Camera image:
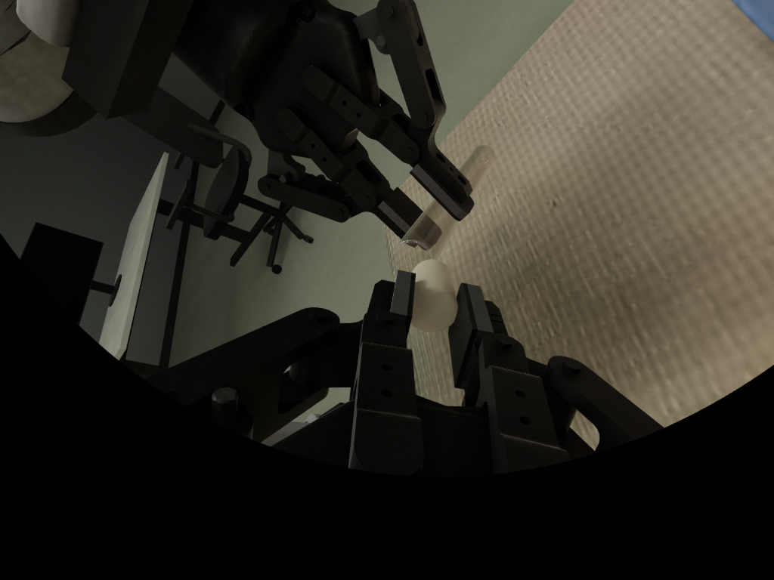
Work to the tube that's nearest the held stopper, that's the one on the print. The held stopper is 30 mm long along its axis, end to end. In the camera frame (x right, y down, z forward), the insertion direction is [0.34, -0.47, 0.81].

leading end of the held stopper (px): (431, 276)
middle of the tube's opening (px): (412, 260)
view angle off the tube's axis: 30.8 degrees
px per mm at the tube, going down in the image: 1.9
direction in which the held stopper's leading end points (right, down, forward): [0.08, -0.44, 0.89]
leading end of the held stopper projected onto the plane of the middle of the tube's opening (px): (442, 257)
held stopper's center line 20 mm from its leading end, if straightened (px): (417, 299)
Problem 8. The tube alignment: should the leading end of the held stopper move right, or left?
left
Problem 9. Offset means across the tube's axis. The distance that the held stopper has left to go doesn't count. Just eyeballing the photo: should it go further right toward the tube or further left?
It should go further left.
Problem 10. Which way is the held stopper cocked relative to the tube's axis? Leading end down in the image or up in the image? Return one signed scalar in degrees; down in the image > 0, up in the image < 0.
3.7
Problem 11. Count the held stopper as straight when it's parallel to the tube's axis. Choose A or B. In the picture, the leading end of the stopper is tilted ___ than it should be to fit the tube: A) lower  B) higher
A
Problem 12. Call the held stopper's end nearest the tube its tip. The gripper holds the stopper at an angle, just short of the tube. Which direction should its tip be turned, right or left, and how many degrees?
Right, 15.1 degrees
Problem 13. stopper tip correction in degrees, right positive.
15.1
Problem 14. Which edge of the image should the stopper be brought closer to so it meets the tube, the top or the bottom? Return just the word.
bottom
